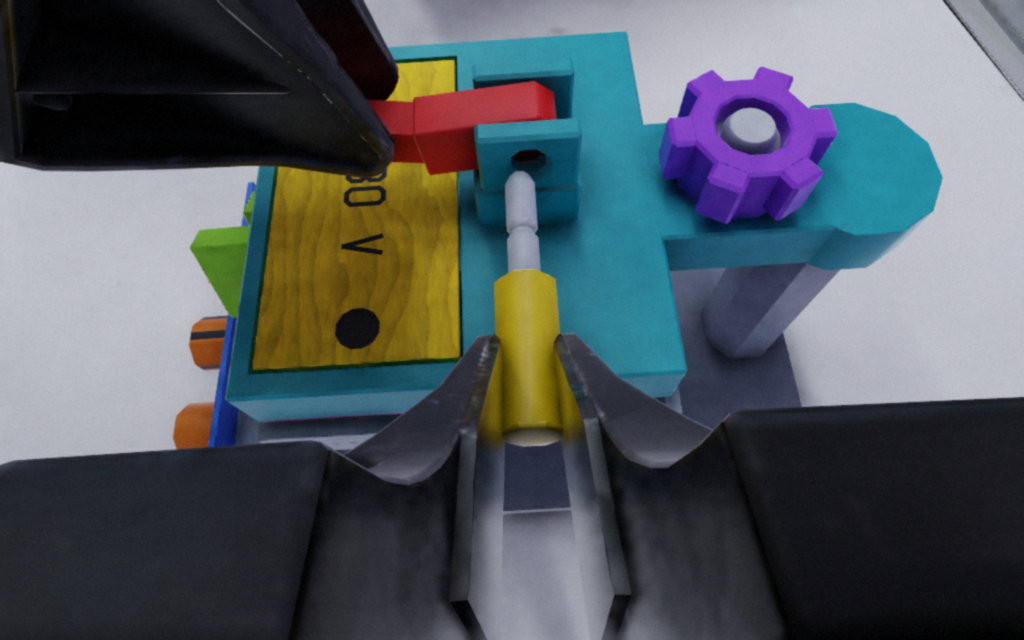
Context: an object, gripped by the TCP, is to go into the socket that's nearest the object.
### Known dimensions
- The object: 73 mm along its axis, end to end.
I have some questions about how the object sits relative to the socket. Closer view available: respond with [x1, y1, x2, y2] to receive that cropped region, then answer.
[470, 130, 630, 290]
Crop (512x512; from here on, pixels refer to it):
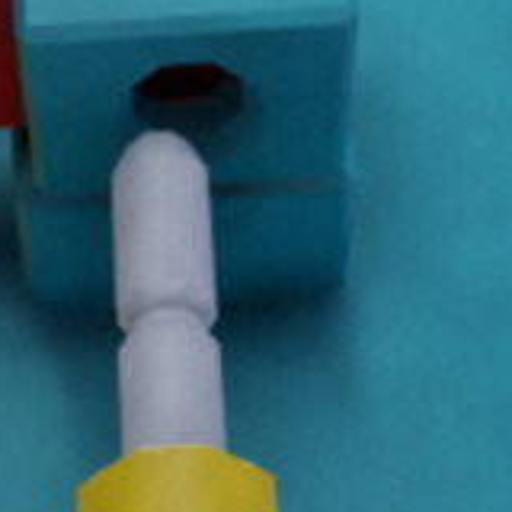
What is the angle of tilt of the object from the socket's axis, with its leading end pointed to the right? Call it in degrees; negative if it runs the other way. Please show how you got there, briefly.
Leading end at (158, 148)
30 mm back along its center line: (174, 450)
If it were straight, that would be at (174, 459)
The difference has a component of 0.9 px to the right
At about 12.72 px/mm, that's 0.9 / 12.72 = 0.1 mm
Its rear end leans asin(0.1 / 30) = 0° that way
=> 0
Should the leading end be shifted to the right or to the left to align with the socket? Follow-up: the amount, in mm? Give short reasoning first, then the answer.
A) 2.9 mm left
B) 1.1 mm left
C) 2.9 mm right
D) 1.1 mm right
Leading end at (158, 148), socket at (189, 111)
Gap along the axis ≈ 3.5 mm
Pushed straight in, it lands at (156, 115)
Its miss has a component of 33.3 px to the left
Scale that way ≈ 11.67 px/mm
Offset = 33.3 / 11.67 = 2.9 mm
=> C
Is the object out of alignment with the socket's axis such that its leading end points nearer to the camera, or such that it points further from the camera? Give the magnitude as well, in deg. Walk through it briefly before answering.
If it were straight, the object would be seen about 53° from end-on
It's seen about 50° from end-on
Its rear end leans 53 - 50 = 3° nearer to the camera, so its leading end points further from the camera
=> 3° further
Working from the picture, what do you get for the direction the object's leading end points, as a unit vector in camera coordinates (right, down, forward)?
[-0.04, -0.89, 0.45]
